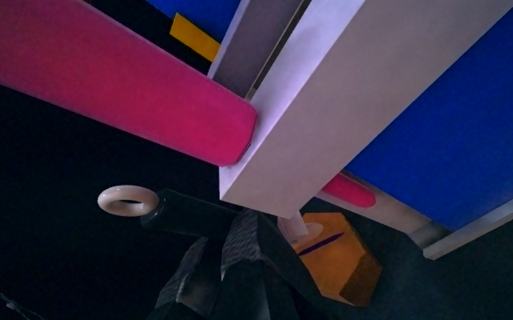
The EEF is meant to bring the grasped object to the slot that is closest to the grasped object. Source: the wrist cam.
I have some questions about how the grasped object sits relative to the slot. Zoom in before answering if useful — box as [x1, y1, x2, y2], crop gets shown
[160, 60, 420, 320]
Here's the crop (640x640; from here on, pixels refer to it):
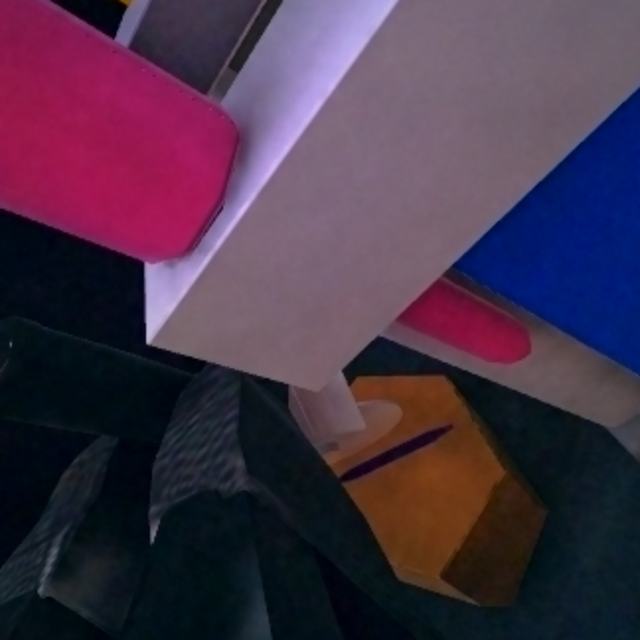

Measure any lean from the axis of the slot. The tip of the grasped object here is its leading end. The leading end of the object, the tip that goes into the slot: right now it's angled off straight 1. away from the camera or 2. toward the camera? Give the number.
1

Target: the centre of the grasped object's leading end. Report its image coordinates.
(356,451)

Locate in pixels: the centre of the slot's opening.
(389,456)

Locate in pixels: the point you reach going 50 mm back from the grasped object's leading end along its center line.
(260,427)

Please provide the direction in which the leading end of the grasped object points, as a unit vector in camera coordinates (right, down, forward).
[0.58, 0.43, 0.69]

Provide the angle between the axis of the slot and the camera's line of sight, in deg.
31°

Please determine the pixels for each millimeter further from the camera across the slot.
3.3

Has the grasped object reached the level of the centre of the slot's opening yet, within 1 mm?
no

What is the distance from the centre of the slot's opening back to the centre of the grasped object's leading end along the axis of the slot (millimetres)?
13.8 mm

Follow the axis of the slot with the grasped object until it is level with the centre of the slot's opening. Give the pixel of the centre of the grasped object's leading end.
(378,469)

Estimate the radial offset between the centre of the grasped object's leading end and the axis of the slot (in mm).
5.2 mm
